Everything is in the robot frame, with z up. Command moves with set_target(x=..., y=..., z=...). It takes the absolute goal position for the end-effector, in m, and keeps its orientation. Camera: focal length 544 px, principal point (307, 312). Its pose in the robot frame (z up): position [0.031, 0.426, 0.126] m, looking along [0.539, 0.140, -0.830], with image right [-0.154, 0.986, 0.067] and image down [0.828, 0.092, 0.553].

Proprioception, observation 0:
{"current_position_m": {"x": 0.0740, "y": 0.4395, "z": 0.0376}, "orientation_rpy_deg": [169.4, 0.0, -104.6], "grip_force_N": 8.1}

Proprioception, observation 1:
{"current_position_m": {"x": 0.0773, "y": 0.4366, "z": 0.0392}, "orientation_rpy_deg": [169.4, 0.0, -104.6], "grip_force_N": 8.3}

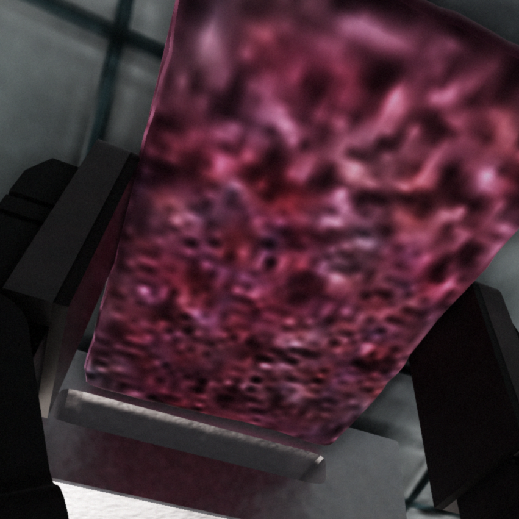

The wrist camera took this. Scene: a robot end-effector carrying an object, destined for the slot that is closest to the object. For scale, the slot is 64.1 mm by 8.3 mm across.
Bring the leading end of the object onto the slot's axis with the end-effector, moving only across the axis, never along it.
set_target(x=0.0780, y=0.4342, z=0.0453)
